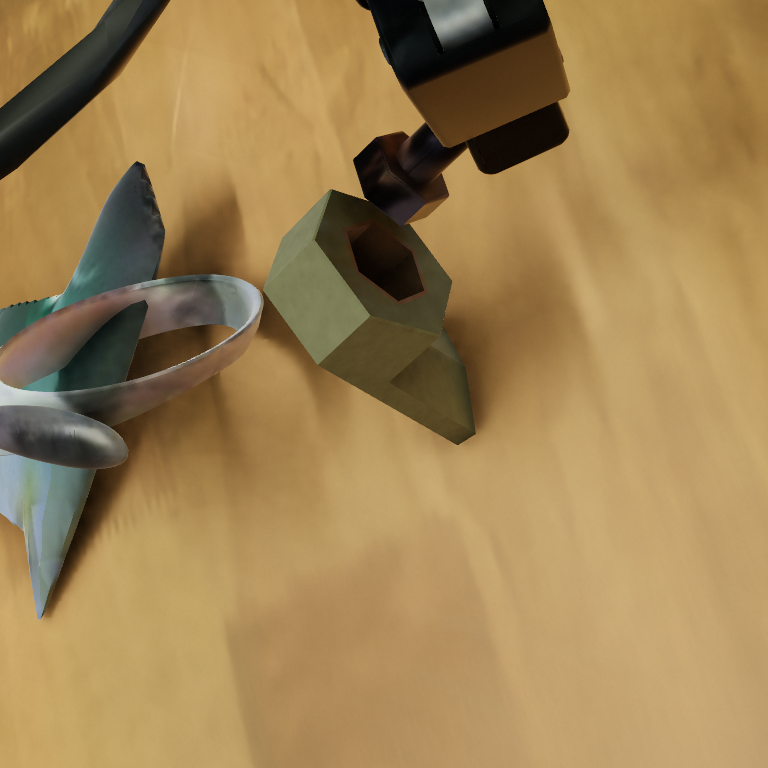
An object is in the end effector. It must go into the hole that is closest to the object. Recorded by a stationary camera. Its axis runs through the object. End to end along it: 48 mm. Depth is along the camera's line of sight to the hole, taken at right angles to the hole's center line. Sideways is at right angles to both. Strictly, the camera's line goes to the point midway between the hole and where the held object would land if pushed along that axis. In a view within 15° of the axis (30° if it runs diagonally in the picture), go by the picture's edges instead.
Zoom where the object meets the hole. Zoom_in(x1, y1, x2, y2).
zoom_in(250, 70, 550, 370)
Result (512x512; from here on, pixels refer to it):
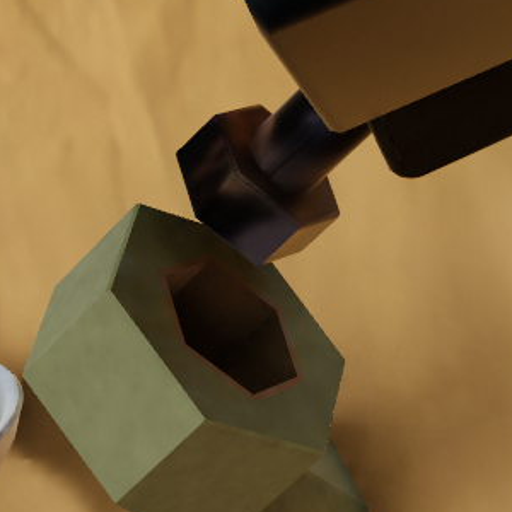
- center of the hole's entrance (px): x=231, y=326
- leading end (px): x=232, y=208
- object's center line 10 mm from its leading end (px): x=279, y=164
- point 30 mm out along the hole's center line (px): x=371, y=193
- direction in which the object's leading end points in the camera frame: [-0.63, 0.54, 0.55]
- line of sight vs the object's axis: 61 deg
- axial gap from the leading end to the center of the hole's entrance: 6.7 mm
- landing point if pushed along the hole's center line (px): x=203, y=237
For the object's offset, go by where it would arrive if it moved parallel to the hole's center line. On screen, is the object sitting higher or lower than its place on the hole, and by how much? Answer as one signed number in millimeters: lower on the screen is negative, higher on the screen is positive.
+11.6 mm
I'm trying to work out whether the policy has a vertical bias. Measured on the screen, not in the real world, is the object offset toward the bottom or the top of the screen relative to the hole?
Top
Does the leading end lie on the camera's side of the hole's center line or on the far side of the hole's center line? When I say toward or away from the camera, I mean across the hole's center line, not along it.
far side
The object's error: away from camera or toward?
Away from the camera.
